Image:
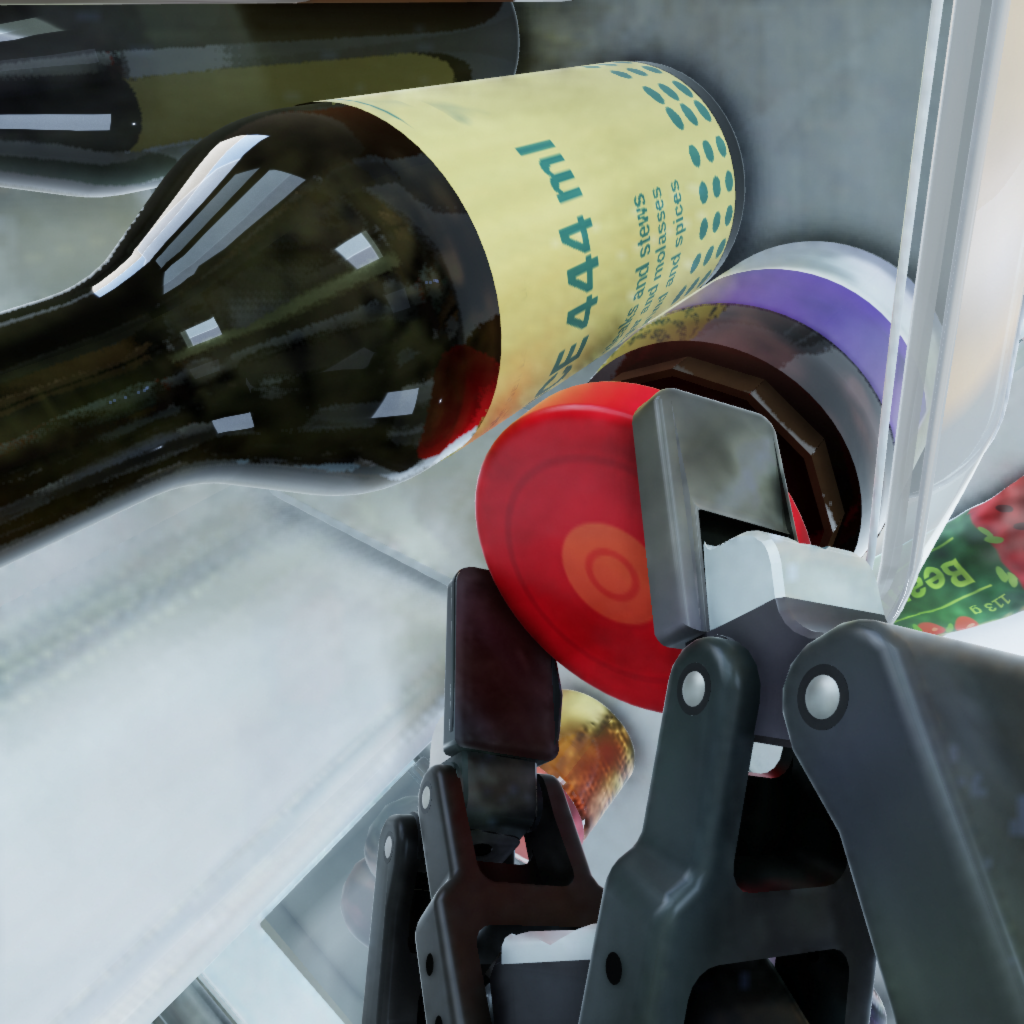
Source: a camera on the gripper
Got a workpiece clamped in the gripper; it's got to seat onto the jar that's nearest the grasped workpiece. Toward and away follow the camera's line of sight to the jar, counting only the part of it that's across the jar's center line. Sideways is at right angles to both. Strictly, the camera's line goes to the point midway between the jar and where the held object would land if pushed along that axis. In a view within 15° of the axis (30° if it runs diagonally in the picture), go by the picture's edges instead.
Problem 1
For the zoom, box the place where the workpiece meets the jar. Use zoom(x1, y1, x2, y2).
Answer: zoom(360, 280, 890, 810)
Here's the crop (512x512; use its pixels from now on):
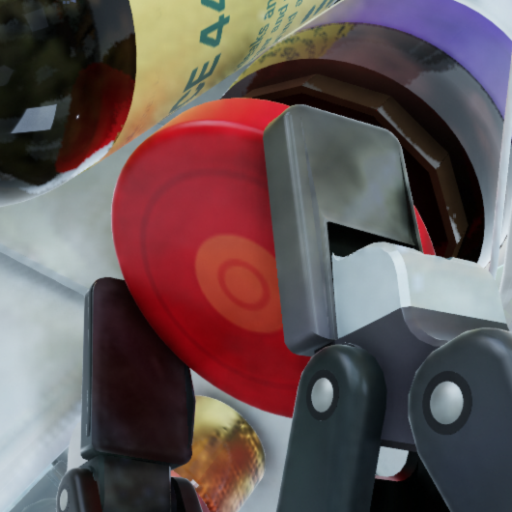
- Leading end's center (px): [272, 254]
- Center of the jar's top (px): [310, 221]
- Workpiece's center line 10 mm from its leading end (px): [246, 282]
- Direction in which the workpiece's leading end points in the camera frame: [0.59, -0.48, 0.65]
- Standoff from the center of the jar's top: 15.4 mm
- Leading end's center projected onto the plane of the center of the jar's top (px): [307, 219]
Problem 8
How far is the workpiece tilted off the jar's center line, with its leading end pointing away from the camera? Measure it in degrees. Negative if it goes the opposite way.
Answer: -3.7
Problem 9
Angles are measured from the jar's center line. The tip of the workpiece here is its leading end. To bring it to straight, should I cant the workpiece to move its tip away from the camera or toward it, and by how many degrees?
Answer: Tip away from the camera, 3.7°
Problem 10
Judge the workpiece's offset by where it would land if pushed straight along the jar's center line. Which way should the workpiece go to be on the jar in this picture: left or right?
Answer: right
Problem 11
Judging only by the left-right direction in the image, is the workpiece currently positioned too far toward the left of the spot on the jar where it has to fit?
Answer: Yes
